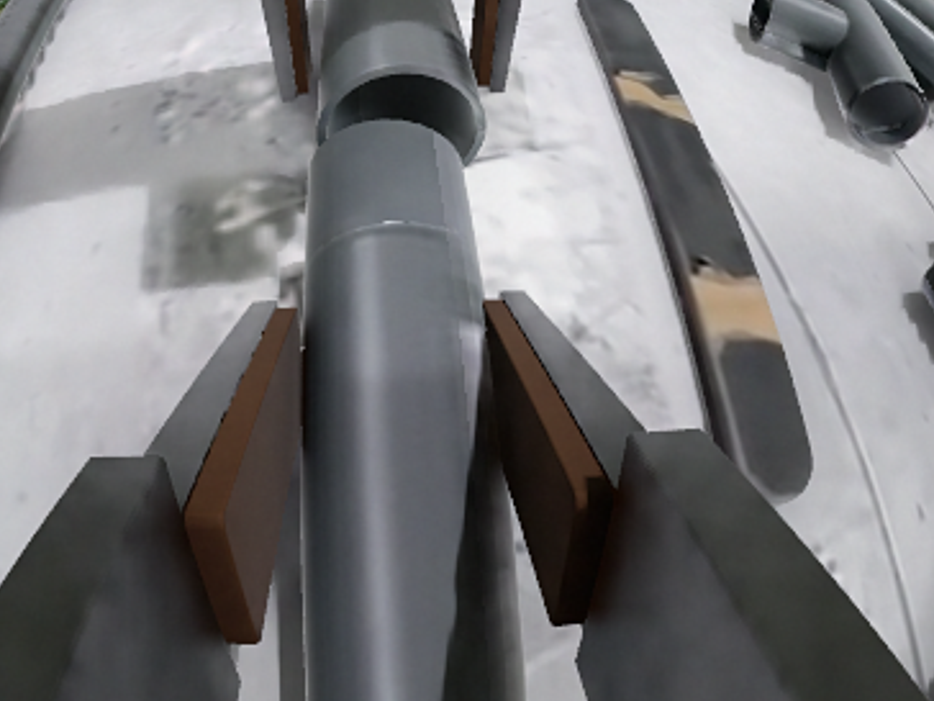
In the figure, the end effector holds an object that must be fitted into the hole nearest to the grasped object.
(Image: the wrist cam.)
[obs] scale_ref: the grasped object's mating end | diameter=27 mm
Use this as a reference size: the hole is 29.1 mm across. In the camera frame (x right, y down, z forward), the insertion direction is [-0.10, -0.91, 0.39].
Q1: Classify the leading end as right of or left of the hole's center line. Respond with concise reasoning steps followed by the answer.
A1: Leading end at [385, 177], hole at [401, 132]
Gap along the axis ≈ 15.5 mm
Pushed straight in, it lands at [382, 122]
Its miss has a component of 18.6 px left
Scale that way ≈ 5.23 px/mm
Offset = 18.6 / 5.23 = 3.6 mm
=> left
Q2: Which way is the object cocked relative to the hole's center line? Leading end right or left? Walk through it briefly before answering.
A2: Leading end at [385, 177]
50 mm back along its center line: [395, 458]
If it were straight, that would be at [407, 454]
The difference has a component of 13.0 px left
At about 7.6 px/mm, that's 13.0 / 7.6 = 1.7 mm
Its tail end leans asin(1.7 / 50) = 2° that way, so its leading end points right
=> right
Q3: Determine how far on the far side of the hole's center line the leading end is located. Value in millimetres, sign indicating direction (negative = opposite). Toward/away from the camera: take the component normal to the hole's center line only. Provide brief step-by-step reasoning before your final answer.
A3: Leading end at [385, 177], hole at [401, 132]
Gap along the axis ≈ 15.5 mm
Pushed straight in, it lands at [382, 122]
Its miss has a component of 12.3 px closer to the camera
Scale that way ≈ 3.88 px/mm
Offset = 12.3 / 3.88 = 3.2 mm
=> -3.2
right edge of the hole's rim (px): [477, 128]
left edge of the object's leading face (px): [308, 184]
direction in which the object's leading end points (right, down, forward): [-0.06, -0.92, 0.38]
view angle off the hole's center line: 40°
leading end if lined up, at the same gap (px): [407, 188]
